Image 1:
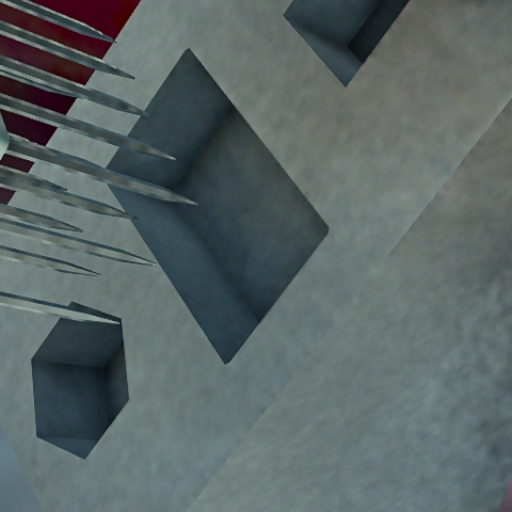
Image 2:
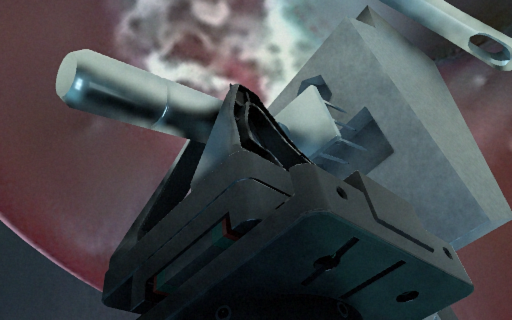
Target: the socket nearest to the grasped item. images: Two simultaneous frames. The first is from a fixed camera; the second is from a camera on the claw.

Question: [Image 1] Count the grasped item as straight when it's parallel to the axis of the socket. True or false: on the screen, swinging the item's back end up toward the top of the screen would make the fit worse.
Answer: True
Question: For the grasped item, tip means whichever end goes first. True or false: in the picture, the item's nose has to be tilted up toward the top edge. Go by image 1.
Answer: True
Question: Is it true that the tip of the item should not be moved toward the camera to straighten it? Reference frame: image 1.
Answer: Yes
